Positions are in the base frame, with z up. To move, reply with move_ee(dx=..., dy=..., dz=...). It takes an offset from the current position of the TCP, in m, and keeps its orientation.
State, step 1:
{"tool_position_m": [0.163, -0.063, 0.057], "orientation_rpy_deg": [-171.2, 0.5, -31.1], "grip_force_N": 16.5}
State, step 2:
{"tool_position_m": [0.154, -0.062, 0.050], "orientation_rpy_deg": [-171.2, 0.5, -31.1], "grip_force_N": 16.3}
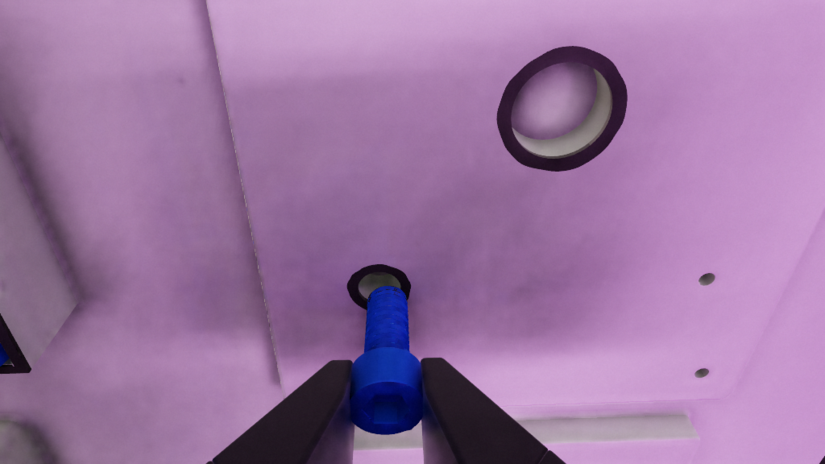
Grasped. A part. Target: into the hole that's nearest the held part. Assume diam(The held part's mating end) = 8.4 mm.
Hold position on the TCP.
move_ee(dx=0.000, dy=0.000, dz=0.000)
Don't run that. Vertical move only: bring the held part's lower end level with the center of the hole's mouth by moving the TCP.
move_ee(dx=0.000, dy=0.000, dz=-0.001)
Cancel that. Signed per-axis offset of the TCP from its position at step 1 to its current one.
[-0.009, 0.001, -0.007]
